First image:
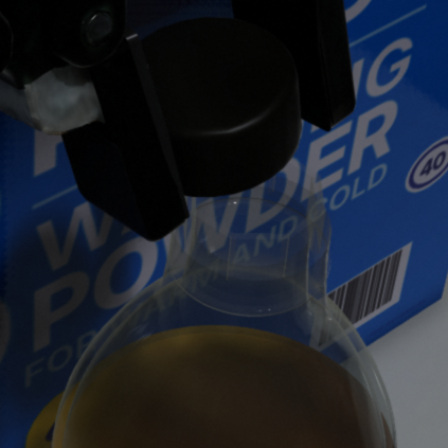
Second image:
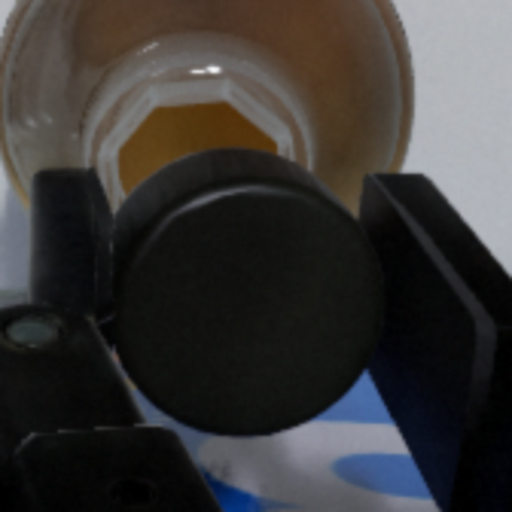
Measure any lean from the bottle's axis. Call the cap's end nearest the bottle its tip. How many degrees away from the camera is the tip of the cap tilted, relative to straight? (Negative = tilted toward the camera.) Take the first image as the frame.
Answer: 6°
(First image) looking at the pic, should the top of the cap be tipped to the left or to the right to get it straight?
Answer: right
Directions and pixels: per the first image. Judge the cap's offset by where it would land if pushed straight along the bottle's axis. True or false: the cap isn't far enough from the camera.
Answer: False
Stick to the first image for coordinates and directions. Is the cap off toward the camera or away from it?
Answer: away
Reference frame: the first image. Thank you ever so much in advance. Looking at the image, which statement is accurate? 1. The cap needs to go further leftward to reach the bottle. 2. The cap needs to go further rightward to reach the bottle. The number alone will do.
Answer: 2
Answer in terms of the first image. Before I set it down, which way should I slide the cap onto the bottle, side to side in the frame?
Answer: Right
